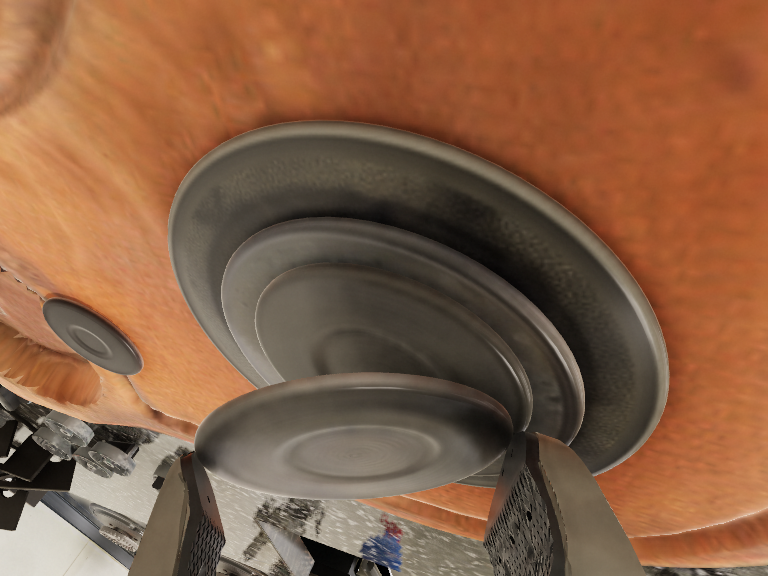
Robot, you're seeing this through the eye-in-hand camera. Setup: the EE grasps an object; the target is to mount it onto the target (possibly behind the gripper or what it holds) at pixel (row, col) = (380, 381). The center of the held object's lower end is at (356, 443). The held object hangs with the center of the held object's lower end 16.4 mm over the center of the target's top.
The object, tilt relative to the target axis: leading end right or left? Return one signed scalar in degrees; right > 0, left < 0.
-26
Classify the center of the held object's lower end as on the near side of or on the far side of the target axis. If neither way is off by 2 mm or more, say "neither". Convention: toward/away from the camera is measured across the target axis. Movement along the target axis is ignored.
Far side
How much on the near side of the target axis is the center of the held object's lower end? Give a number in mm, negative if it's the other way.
-4.1
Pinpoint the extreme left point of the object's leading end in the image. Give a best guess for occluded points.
(195, 440)
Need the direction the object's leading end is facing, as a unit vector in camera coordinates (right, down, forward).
[-0.06, -0.80, 0.59]
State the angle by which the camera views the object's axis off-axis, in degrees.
69 degrees
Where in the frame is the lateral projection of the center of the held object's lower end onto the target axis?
(356, 435)
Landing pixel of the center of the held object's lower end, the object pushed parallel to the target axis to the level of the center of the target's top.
(381, 389)
